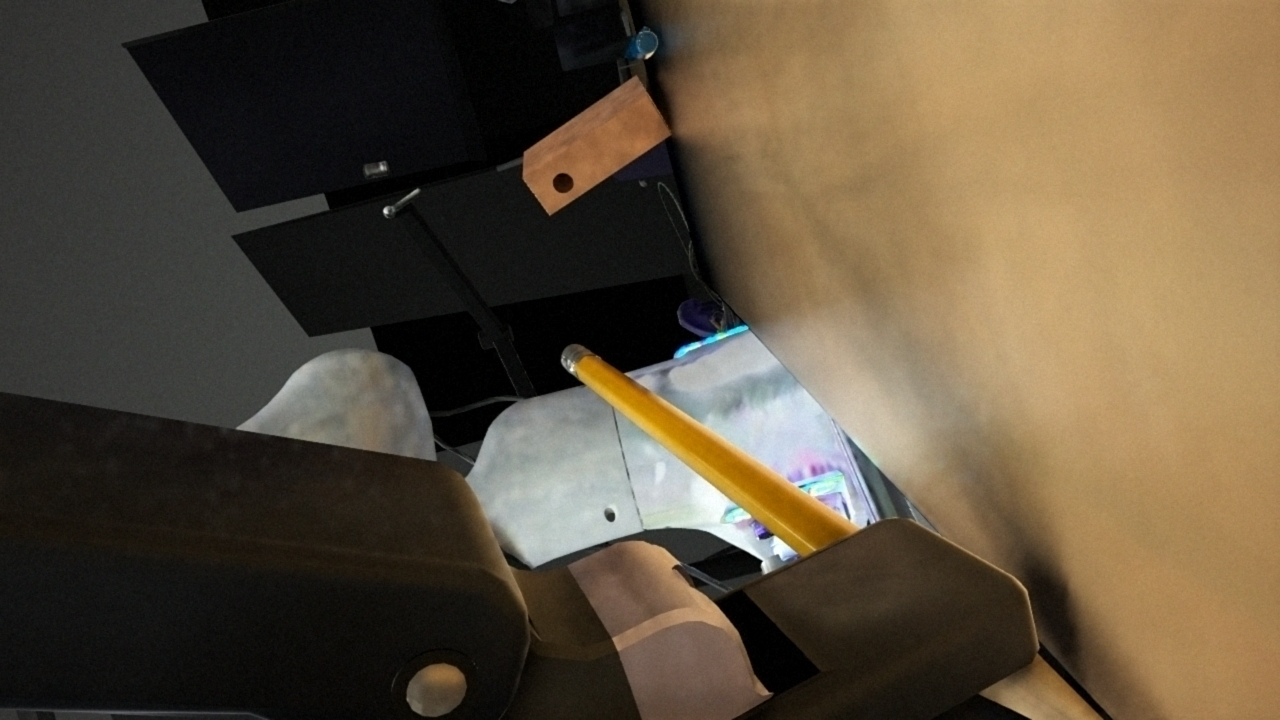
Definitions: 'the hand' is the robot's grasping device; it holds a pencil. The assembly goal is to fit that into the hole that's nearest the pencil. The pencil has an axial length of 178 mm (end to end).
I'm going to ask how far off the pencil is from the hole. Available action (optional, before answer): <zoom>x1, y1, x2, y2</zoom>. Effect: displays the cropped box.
<zoom>350, 60, 790, 500</zoom>
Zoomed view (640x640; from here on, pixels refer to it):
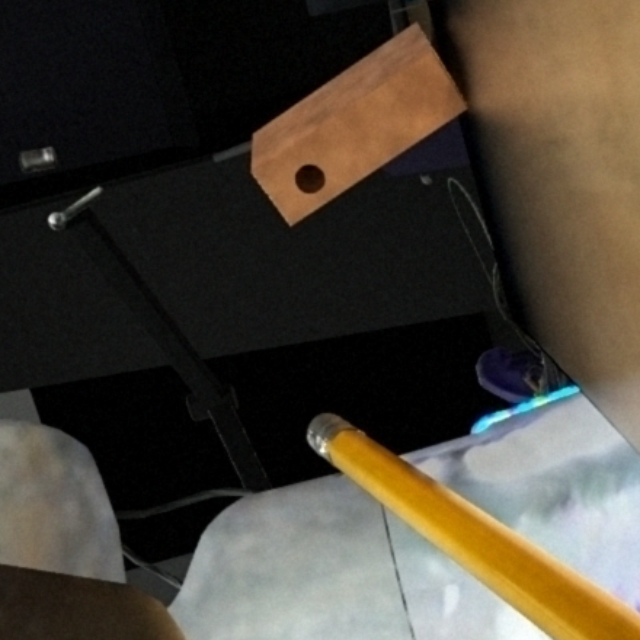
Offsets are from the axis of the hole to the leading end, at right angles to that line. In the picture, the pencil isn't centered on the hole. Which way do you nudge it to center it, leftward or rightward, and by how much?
Rightward, 1.3 mm
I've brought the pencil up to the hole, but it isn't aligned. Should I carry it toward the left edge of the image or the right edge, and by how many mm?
The right edge, 1.3 mm
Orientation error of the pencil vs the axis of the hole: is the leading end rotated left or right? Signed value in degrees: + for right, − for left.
-14
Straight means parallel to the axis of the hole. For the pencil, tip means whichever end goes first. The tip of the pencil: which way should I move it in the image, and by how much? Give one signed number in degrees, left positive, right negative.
-14°
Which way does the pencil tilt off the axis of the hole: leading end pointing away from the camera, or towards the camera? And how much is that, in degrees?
15° away
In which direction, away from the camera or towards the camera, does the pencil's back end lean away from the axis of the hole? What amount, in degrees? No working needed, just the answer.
15° towards
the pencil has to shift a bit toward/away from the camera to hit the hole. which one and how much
away, 4.2 mm
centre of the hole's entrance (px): (310, 179)
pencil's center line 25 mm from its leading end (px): (366, 461)
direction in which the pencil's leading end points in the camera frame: [-0.33, -0.19, 0.93]
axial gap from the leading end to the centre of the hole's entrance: 180.3 mm
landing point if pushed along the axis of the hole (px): (304, 166)
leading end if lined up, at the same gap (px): (336, 452)
